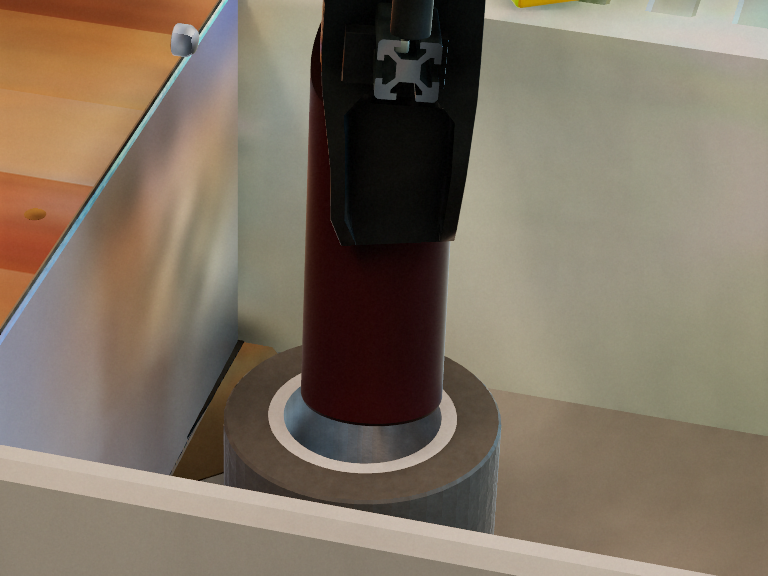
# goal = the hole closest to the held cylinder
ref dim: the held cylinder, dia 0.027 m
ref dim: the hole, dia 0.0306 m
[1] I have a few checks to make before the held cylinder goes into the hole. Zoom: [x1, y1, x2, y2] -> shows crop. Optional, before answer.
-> [160, 180, 520, 540]
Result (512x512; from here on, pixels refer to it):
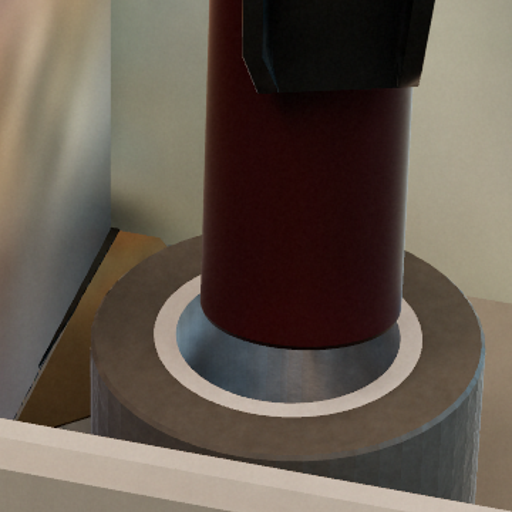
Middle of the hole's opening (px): [288, 334]
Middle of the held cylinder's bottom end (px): [300, 309]
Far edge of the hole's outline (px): [290, 269]
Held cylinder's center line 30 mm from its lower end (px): [309, 101]
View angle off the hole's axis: 54°
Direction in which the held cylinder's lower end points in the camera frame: [-0.04, 0.92, 0.38]
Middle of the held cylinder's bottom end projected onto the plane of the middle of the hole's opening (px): [299, 350]
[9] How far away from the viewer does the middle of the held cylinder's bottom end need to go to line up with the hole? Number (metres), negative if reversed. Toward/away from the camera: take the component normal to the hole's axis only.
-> 0.004
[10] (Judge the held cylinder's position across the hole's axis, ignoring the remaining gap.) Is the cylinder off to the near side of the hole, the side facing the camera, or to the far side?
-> near
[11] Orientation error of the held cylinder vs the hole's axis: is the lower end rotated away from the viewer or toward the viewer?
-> Toward
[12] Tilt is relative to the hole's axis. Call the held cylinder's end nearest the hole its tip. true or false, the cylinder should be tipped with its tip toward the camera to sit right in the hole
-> false
